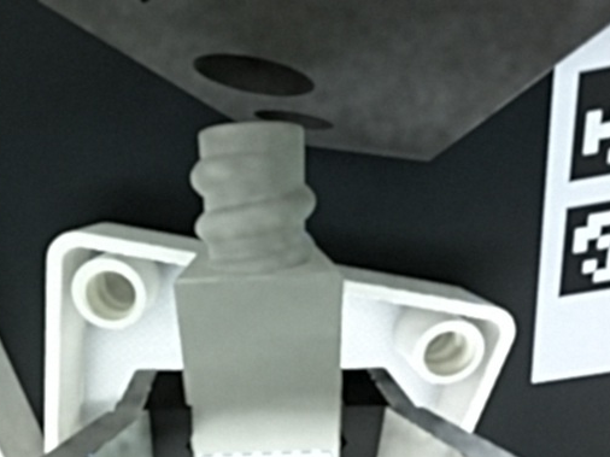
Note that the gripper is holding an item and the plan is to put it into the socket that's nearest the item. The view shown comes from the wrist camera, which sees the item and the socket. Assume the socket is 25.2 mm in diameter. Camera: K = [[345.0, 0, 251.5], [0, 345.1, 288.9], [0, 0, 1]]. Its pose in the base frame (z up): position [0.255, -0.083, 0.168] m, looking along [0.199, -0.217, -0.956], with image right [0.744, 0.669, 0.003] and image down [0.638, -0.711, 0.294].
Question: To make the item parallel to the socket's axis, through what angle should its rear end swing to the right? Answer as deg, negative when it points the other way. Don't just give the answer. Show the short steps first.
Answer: Leading end at x=251, y=130
50 mm back along its center line: x=261, y=363
If it were straight, that would be at x=217, y=360
The difference has a component of 44.3 px to the right
At about 4.25 px/mm, that's 44.3 / 4.25 = 10.4 mm
Its rear end leans asin(10.4 / 50) = 12° that way, so its leading end points to the left
Answer: -12
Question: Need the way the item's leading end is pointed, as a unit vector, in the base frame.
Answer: [-0.70, 0.71, -0.01]
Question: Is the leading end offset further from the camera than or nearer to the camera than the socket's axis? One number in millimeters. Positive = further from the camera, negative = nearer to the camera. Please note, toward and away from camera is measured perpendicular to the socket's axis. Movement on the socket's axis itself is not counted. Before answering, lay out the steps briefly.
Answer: Leading end at x=251, y=130, socket at x=253, y=78
Gap along the axis ≈ 10.8 mm
Pushed straight in, it lands at x=260, y=67
Its miss has a component of 12.2 px nearer to the camera
Scale that way ≈ 1.56 px/mm
Offset = 12.2 / 1.56 = 7.8 mm
Answer: -7.8
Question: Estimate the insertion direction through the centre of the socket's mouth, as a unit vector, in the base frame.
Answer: [-0.54, 0.84, 0.00]
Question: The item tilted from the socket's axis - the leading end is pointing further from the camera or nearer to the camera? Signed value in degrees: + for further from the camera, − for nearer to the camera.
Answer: 1
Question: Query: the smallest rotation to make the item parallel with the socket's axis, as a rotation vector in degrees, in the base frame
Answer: [0, 0, -12]
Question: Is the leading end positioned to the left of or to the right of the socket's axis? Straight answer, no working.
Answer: right
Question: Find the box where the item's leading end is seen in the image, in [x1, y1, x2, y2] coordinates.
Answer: [199, 121, 303, 137]
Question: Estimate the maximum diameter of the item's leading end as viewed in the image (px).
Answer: 104
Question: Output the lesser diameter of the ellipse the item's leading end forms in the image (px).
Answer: 16
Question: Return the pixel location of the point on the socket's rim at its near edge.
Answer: x=256, y=57
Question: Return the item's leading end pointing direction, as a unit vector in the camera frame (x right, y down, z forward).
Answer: [-0.05, -0.96, -0.29]
